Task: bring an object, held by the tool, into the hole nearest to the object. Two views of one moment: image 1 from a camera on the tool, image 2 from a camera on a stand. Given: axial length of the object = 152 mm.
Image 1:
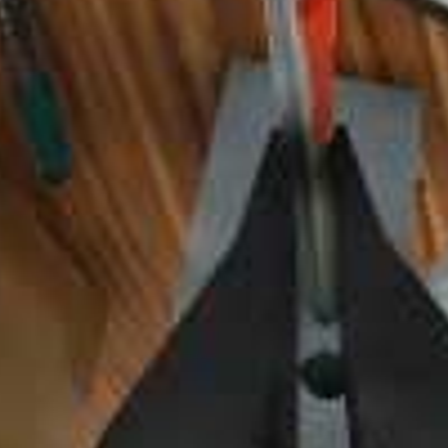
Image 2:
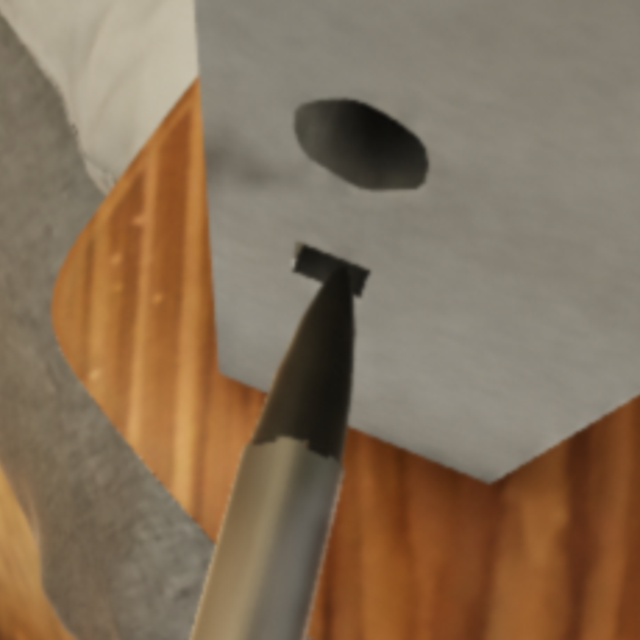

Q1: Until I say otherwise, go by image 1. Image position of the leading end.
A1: [326, 324]
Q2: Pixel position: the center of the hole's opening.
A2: [327, 374]
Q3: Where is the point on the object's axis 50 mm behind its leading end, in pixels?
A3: [317, 228]
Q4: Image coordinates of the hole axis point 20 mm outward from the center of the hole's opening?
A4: [340, 326]
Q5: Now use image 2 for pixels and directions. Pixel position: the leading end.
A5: [341, 271]
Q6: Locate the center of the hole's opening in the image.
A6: [360, 148]
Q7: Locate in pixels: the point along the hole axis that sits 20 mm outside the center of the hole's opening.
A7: [263, 373]
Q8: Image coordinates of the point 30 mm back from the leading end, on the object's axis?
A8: [258, 598]
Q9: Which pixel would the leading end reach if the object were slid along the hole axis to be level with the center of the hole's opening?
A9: [370, 204]
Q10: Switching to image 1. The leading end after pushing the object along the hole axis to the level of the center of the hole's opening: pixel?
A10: [322, 340]
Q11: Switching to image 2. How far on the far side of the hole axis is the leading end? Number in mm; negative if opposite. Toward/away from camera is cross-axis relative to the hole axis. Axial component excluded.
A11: 8.2
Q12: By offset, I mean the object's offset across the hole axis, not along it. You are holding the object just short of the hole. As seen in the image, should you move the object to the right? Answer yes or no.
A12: No
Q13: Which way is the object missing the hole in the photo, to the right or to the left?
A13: It's missing it to the right.
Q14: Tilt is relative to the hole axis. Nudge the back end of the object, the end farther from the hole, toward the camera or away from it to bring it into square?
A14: Away from it
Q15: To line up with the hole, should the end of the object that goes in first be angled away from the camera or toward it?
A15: toward
